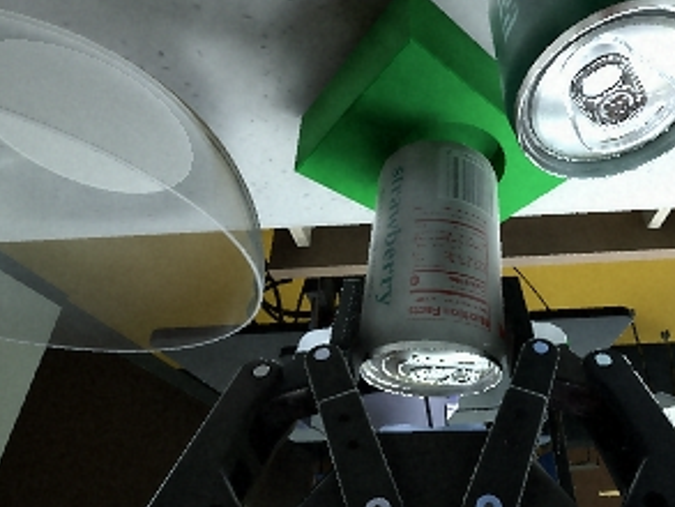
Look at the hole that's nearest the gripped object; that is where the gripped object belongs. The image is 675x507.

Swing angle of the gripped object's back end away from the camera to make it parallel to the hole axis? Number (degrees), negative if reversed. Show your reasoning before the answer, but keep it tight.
If it were straight, the gripped object would be seen about 46° from end-on
It's seen about 45° from end-on
Its back end leans 46 - 45 = 1° towards the camera, so its leading end points away from the camera
Answer: 1
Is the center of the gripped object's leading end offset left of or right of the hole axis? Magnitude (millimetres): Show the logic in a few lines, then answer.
Leading end at x=438, y=173, hole at x=447, y=169
Gap along the axis ≈ 3.6 mm
Pushed straight in, it lands at x=437, y=168
Its miss has a component of 9.4 px left
Scale that way ≈ 1.99 px/mm
Offset = 9.4 / 1.99 = 4.7 mm
Answer: left, 4.7 mm
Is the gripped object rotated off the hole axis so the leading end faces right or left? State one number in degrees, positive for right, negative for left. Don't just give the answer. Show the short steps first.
Leading end at x=438, y=173
50 mm back along its center line: x=435, y=256
If it were straight, that would be at x=443, y=258
The difference has a component of 8.3 px left
At about 2.27 px/mm, that's 8.3 / 2.27 = 3.7 mm
Its back end leans asin(3.7 / 50) = 4° that way, so its leading end points right
Answer: 4
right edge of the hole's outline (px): x=505, y=165
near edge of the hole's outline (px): x=444, y=122
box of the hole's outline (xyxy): [389, 122, 505, 207]
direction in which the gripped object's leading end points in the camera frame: [0.03, -0.86, 0.51]
